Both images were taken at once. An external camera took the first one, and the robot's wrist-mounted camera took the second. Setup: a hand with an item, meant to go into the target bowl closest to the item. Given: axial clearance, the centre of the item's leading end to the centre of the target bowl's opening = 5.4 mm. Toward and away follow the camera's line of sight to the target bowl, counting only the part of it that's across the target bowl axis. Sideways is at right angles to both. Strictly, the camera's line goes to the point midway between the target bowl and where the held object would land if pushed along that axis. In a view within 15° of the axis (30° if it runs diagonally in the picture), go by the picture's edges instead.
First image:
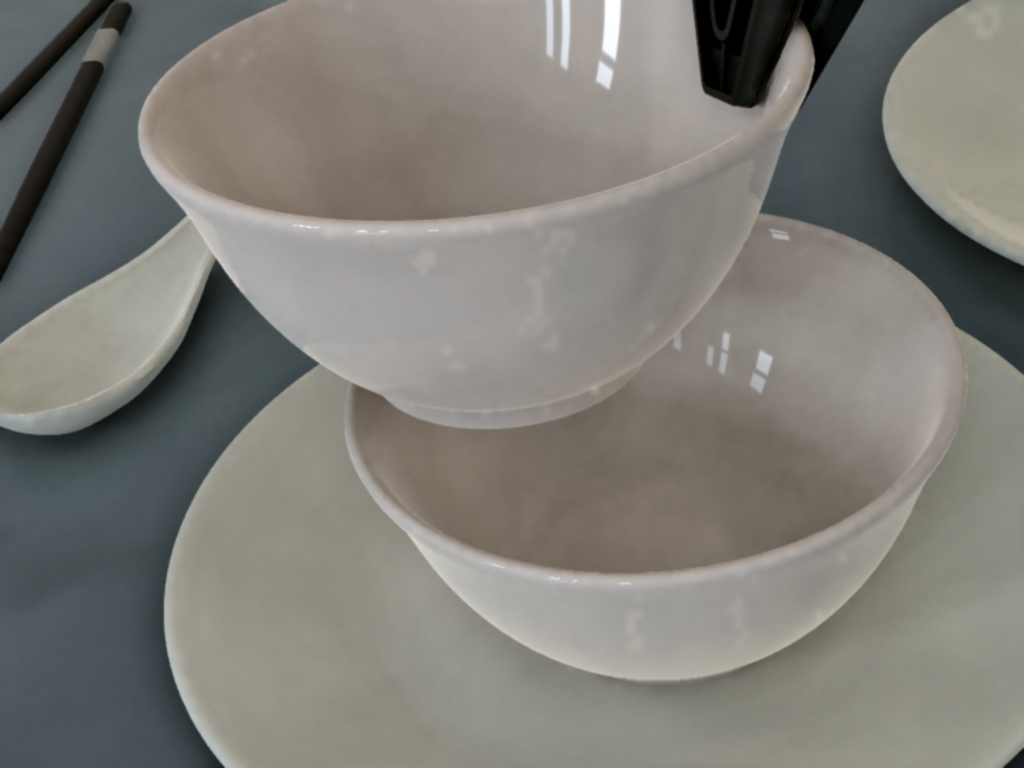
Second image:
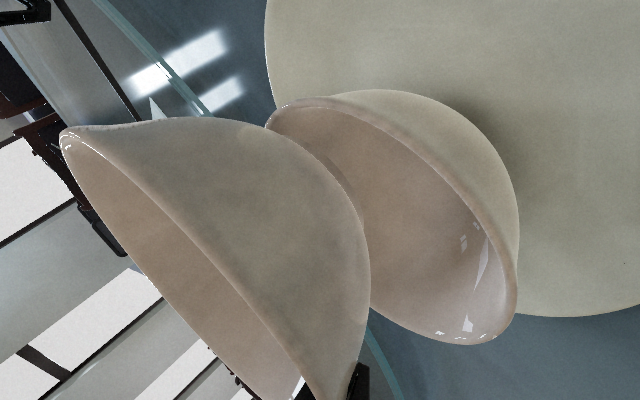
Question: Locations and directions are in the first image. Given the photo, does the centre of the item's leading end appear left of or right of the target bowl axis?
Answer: left
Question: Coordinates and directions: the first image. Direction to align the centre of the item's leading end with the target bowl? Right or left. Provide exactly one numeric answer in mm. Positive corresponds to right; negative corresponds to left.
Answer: 24
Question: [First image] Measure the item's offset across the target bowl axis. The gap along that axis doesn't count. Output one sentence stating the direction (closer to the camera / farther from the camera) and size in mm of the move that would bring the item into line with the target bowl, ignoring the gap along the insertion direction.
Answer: Move it 4 mm closer to the camera.
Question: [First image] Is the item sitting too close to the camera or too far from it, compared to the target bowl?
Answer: Too far
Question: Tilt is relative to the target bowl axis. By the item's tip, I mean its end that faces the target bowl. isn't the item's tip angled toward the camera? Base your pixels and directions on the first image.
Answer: yes
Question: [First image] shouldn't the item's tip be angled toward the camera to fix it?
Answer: no
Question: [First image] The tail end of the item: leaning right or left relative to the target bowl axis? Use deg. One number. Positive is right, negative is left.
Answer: 1
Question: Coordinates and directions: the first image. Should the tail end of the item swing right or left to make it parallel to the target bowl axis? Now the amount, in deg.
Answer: left, 1°
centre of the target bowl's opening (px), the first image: (649, 370)
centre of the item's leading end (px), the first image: (510, 352)
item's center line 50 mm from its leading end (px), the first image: (476, 96)
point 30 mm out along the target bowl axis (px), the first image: (634, 230)
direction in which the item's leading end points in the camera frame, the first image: [0.11, 0.84, 0.53]
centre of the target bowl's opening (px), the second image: (362, 234)
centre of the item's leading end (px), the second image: (308, 194)
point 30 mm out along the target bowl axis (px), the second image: (308, 290)
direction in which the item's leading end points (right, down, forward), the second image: [0.64, -0.57, 0.51]
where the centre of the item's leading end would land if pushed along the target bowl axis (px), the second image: (318, 186)
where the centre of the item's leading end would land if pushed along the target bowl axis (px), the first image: (513, 375)
